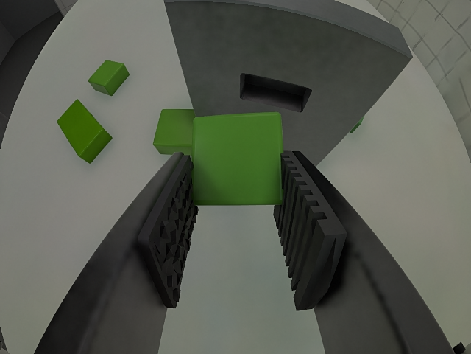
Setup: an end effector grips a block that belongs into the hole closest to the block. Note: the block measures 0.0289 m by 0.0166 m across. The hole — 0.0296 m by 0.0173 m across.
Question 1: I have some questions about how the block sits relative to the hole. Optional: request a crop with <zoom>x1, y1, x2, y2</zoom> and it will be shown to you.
<zoom>170, 0, 430, 260</zoom>
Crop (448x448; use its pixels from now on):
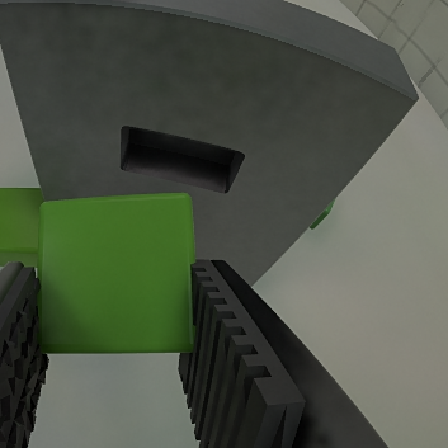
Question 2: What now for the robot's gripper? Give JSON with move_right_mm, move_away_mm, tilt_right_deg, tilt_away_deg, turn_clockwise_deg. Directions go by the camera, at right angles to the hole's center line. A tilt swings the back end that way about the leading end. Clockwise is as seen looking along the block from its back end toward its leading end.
{"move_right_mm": 10.6, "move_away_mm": 5.5, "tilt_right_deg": -15, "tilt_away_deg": -11, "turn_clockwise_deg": 7}
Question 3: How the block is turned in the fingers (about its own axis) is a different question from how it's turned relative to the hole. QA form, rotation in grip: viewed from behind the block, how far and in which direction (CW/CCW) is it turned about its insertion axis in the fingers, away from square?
8° CCW
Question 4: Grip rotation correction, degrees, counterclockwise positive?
-8°
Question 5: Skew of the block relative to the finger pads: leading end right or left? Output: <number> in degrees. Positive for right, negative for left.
0
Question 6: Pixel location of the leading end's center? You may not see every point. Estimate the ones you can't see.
[118, 209]
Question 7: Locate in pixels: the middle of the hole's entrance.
[178, 161]
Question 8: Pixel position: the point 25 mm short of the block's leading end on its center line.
[120, 332]
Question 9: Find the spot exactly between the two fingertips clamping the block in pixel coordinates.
[116, 319]
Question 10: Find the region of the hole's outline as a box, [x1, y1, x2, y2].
[119, 124, 246, 194]
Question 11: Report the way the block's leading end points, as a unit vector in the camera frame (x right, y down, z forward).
[-0.01, -0.99, 0.11]
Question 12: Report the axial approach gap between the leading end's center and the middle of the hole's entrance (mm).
21.7 mm
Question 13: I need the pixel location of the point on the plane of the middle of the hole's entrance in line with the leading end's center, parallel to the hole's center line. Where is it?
[139, 136]
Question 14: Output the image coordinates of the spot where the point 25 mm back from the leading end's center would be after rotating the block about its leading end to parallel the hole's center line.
[86, 325]
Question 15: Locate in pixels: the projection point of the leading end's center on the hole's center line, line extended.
[163, 234]
